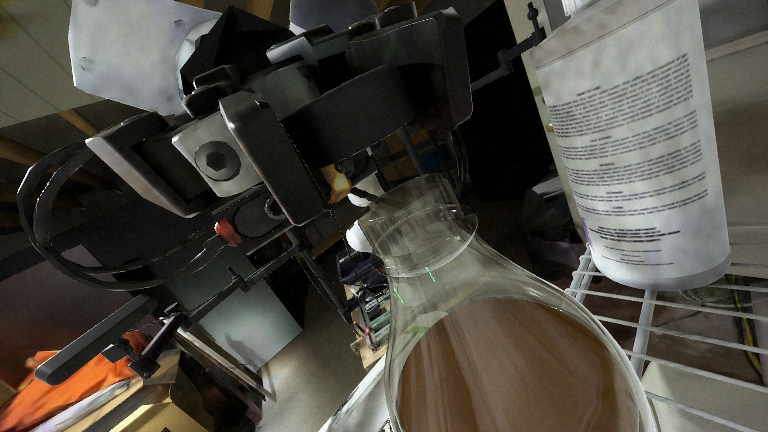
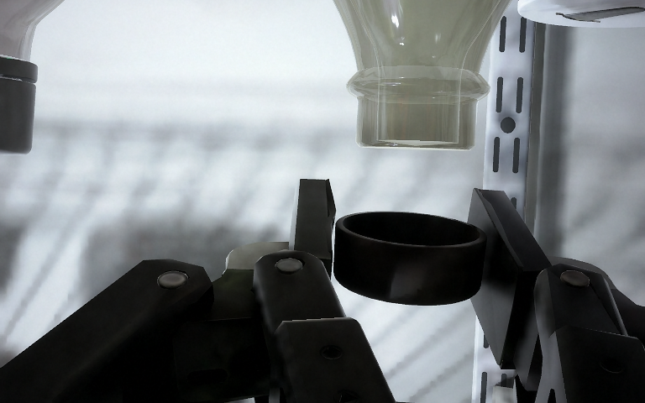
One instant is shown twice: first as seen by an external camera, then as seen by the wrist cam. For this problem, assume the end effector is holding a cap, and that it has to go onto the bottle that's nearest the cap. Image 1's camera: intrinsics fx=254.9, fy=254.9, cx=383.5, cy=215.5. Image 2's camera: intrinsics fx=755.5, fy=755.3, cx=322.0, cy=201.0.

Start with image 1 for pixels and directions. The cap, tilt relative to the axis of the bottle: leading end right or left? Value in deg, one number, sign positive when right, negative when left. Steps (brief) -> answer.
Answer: Leading end at (358, 140)
10 mm back along its center line: (338, 100)
If it were straight, that would be at (337, 101)
The difference has a component of 1.4 px right
At about 4.32 px/mm, that's 1.4 / 4.32 = 0.3 mm
Its back end leans asin(0.3 / 10) = 2° that way, so its leading end points left
Answer: -2
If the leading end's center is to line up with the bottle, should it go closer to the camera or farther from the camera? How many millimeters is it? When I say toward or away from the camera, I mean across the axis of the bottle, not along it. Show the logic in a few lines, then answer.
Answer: Image 1: leading end at (358, 140), bottle at (398, 195)
Image 2: leading end at (410, 227), bottle at (414, 148)
Let g be the gap along the axis, d the offset away from image 1's camera, and s the offset to the right in image 1
s ≈ -2.6 mm
In image 1 it looks 16.4 mm out along the axis: 0.97 g + 0.23 d = 16.4
In image 2 it looks -0.1 mm across the axis (right is positive): 0.49 d + 0.87 s = -0.1
Solving: g = 15.9 mm, d = 4.4 mm
Answer: Closer, 4.4 mm
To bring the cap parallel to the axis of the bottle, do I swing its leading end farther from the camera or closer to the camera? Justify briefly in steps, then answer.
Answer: If it were straight, the cap would be seen about 91° from end-on
It's seen about 83° from end-on
Its back end leans 91 - 83 = 8° closer to the camera, so its leading end points farther from the camera
Answer: Closer
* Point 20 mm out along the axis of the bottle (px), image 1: (358, 117)
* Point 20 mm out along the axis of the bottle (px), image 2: (410, 245)
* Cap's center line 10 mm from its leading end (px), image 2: (406, 275)
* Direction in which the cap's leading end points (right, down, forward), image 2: [0.06, -0.98, -0.20]
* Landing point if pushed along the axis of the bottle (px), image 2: (414, 148)
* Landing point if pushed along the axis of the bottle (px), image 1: (388, 196)
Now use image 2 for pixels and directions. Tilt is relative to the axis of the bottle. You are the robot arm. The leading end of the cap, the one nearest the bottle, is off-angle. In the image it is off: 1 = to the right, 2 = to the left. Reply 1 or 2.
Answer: 1
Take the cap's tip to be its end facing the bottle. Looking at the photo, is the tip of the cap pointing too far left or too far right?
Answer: It's pointing too far right.
